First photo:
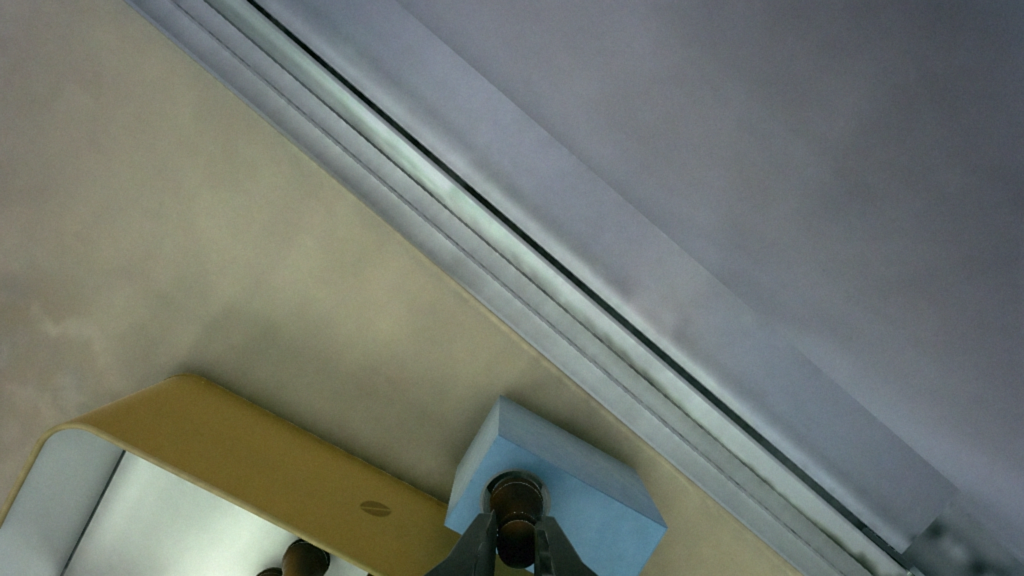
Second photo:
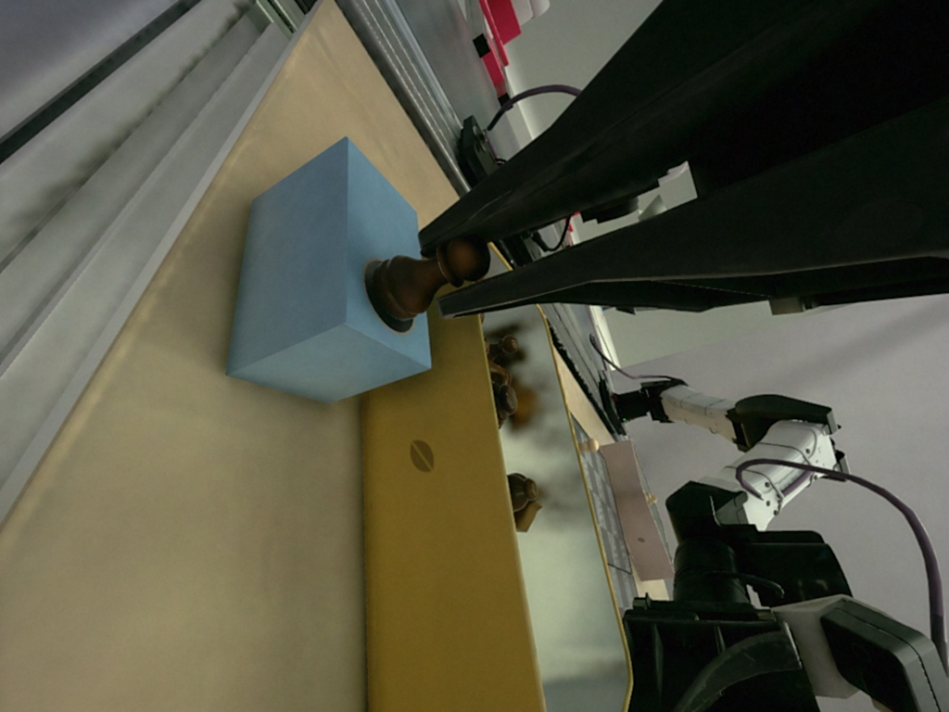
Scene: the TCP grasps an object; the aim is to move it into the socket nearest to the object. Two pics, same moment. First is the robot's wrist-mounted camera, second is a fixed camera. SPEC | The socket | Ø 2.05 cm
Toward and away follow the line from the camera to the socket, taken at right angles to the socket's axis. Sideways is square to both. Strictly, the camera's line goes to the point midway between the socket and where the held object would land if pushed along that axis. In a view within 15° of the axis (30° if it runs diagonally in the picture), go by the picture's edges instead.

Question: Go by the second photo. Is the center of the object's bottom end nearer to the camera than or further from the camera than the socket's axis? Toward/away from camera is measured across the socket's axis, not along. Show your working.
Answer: The second photo: leading end at (391, 293), socket at (391, 296)
The first photo: leading end at (516, 498), socket at (515, 502)
Let g be the gap along the axis, d the offset away from the second photo's camera, and s the offset downward in the second photo
s ≈ -0.7 mm
In the second photo it looks 0.3 mm out along the axis: 0.87 g + 0.5 d = 0.3
In the first photo it looks -1.3 mm out along the axis: 0.48 g + 0.87 d + 0.14 s = -1.3
Solving: g = 1.7 mm, d = -2.3 mm
So: nearer
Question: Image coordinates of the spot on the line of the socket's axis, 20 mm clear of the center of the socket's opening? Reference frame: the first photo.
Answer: (516, 540)
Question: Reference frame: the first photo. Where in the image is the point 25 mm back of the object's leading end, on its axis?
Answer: (519, 547)
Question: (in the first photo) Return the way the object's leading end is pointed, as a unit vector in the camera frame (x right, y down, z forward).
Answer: [-0.02, -0.09, 1.00]
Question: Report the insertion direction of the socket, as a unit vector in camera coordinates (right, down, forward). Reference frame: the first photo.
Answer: [-0.01, -0.09, 1.00]
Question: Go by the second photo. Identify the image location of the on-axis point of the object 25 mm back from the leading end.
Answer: (474, 254)
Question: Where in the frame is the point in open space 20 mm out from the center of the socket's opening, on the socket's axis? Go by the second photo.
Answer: (455, 268)
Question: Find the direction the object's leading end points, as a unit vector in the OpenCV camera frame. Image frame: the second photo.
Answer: [-0.88, 0.31, 0.37]
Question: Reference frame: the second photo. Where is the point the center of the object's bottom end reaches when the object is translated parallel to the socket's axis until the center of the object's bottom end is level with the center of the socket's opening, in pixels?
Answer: (385, 295)
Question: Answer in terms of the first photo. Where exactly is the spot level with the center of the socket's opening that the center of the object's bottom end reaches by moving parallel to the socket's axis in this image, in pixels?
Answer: (516, 495)
